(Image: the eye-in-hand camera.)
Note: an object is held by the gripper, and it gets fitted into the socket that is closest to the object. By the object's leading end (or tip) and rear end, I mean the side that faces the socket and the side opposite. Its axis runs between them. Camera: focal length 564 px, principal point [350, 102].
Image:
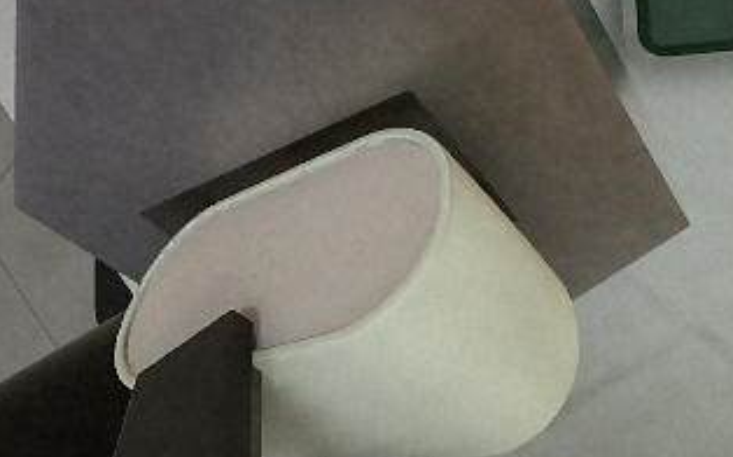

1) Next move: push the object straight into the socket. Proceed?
Not yet. Move the object 7.2 mm left and 4.1 mm away from the camera. Then guide it straight in.
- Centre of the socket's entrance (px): [317, 217]
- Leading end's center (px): [348, 227]
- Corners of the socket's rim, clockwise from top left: [137, 213], [410, 88], [520, 221], [258, 298]
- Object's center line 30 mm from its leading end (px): [325, 368]
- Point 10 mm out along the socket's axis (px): [309, 255]
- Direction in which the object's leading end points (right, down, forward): [0.13, -0.66, 0.74]
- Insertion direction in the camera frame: [0.12, -0.67, 0.73]
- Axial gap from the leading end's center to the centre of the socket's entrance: 4.1 mm
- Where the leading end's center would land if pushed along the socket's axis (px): [351, 211]
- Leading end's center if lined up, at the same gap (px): [314, 232]
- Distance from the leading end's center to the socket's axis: 8.3 mm
